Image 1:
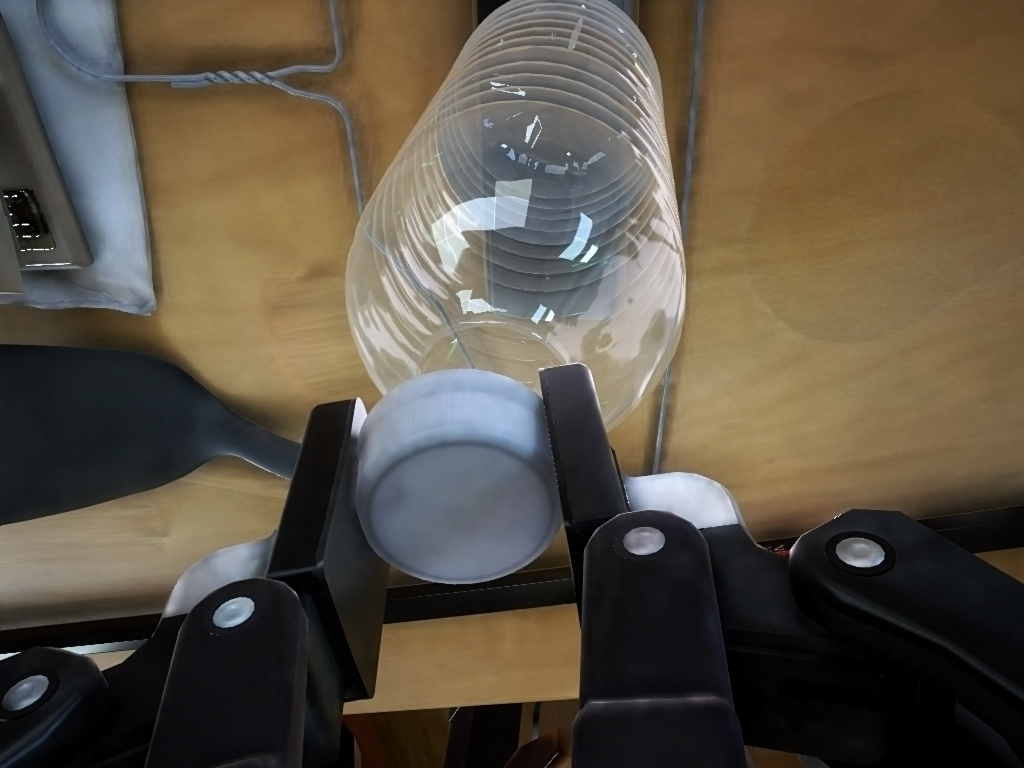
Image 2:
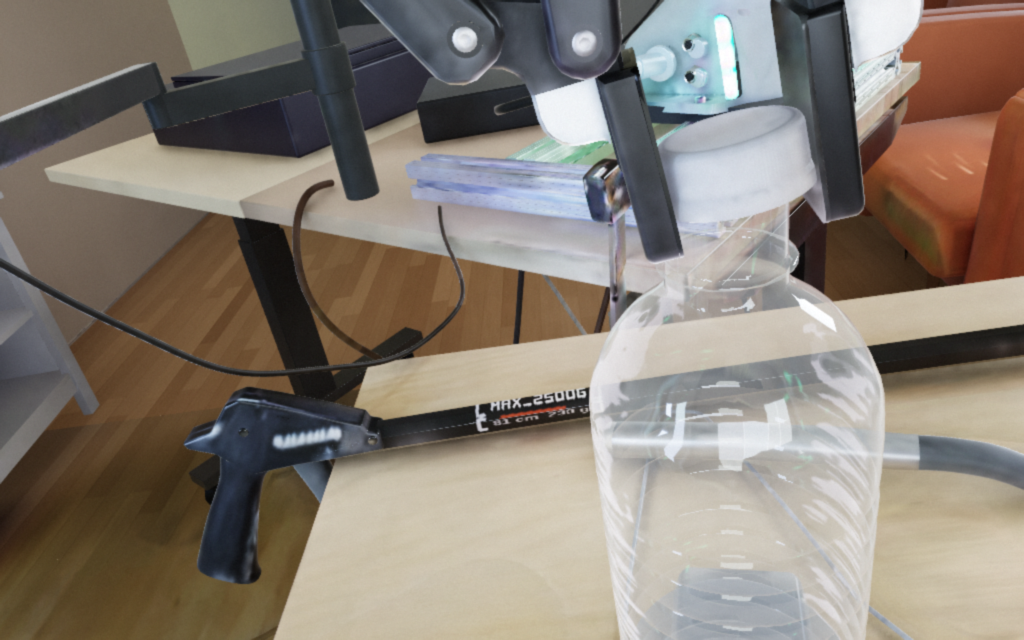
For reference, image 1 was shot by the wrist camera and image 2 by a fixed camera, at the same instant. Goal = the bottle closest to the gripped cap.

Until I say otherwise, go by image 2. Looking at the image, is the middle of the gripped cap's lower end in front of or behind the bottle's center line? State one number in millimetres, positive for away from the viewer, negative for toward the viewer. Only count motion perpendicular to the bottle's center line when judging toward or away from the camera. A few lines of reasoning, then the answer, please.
Image 2: leading end at (737, 191), bottle at (724, 251)
Image 1: leading end at (461, 453), bottle at (491, 405)
Let g be the gap along the axis, d the offset away from image 2's camera, and s the offset to the right in image 2
s ≈ 2.7 mm
In image 2 it looks 11.1 mm out along the axis: 0.91 g + 0.42 d = 11.1
In image 1 it looks 7.3 mm out along the axis: 0.58 g + 0.8 d + 0.15 s = 7.3
Solving: g = 12.4 mm, d = -0.3 mm
So: -0.3

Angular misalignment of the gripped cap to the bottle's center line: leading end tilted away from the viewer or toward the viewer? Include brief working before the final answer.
If it were straight, the gripped cap would be seen about 69° from end-on
It's seen about 71° from end-on
Its tail end leans 71 - 69 = 2° away from the viewer, so its leading end points toward the viewer
So: Toward

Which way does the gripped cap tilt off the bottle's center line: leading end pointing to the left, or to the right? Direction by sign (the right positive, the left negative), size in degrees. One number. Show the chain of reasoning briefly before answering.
Leading end at (737, 191)
10 mm back along its center line: (727, 140)
If it were straight, that would be at (736, 139)
The difference has a component of 9.2 px to the left
At about 5.74 px/mm, that's 9.2 / 5.74 = 1.6 mm
Its tail end leans asin(1.6 / 10) = 9° that way, so its leading end points to the right
So: +9
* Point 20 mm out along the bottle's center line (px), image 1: (473, 492)
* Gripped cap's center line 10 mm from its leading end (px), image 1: (462, 503)
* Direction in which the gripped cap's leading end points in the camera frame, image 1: [-0.06, -0.57, 0.82]
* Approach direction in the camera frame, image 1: [0.10, -0.54, 0.83]
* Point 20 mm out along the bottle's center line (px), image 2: (721, 153)
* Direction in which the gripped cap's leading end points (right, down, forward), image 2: [0.31, 0.86, 0.40]
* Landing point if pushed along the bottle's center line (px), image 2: (738, 251)
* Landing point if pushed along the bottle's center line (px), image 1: (473, 402)

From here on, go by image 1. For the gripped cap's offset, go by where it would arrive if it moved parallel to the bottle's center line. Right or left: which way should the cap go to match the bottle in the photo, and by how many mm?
Right, 2.7 mm

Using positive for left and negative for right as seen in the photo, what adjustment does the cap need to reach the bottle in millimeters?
-2.7 mm
